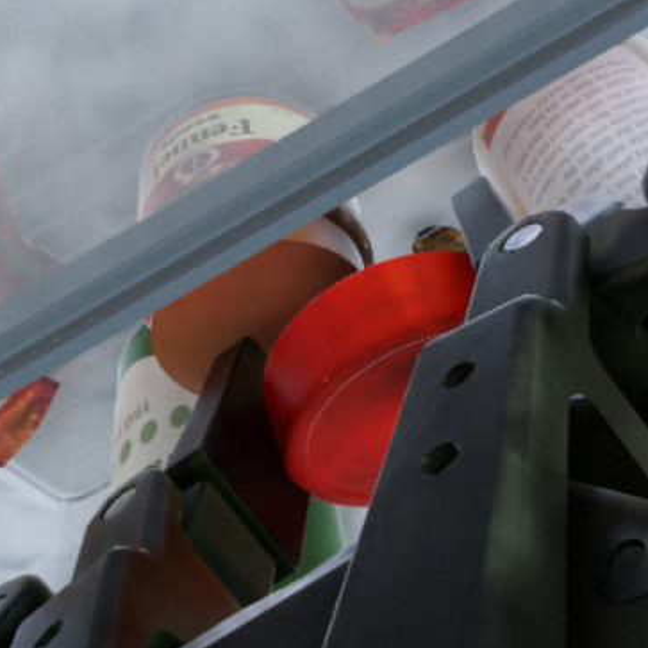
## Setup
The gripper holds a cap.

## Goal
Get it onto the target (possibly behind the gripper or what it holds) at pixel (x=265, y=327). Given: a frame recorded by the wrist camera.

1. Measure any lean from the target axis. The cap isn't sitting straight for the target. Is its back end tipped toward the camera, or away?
Away
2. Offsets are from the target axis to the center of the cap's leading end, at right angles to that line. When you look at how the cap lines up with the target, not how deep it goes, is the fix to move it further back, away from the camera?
Yes
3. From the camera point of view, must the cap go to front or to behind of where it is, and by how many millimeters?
To behind, 2.2 mm
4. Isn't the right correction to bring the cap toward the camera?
No
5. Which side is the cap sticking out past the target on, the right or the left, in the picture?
right
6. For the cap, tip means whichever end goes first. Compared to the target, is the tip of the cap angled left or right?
Left.
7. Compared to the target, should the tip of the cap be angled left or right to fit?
Right.
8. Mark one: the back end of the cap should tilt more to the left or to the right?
left
